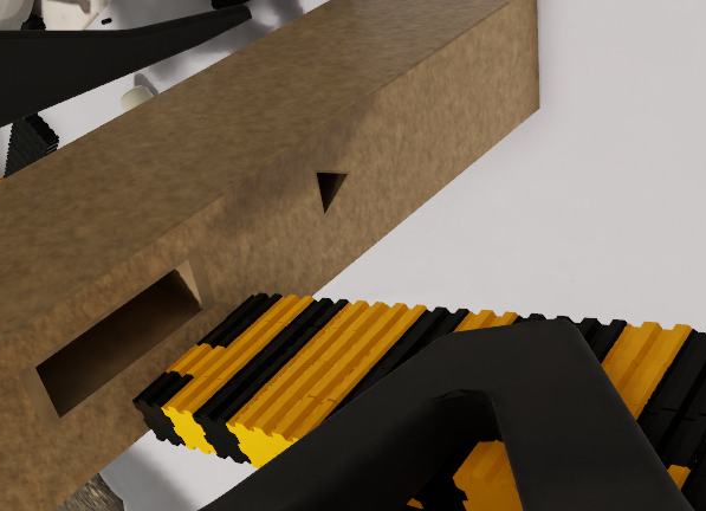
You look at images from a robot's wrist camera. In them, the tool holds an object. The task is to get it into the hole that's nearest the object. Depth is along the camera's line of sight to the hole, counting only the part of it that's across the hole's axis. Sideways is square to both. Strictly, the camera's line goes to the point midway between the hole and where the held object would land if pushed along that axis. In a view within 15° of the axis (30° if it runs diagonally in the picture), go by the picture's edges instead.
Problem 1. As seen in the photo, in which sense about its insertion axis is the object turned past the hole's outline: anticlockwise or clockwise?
anticlockwise

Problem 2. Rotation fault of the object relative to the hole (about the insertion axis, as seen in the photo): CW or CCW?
CCW

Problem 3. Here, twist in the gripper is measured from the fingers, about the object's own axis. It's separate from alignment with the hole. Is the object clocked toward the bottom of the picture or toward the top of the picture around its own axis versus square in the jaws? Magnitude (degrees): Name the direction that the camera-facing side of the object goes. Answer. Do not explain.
Down, 1.9°

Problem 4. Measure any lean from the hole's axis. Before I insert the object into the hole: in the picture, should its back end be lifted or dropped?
Dropped

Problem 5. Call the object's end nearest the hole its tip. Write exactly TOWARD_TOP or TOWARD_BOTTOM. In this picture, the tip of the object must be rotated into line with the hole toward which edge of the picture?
TOWARD_TOP

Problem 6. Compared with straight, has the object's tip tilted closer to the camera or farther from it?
Farther from the camera.

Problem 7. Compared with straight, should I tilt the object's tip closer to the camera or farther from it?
Closer to the camera.

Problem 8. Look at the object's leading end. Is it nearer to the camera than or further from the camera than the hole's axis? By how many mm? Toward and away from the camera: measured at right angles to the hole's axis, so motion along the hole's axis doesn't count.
Further, 8.7 mm

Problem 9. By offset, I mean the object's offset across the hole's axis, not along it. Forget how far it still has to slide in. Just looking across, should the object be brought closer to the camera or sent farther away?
closer
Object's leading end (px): (204, 363)
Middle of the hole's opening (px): (126, 336)
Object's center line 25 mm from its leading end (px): (335, 386)
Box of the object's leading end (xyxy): [130, 293, 270, 439]
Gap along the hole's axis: 6.6 mm
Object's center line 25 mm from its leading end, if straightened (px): (344, 437)
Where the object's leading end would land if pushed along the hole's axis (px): (173, 346)
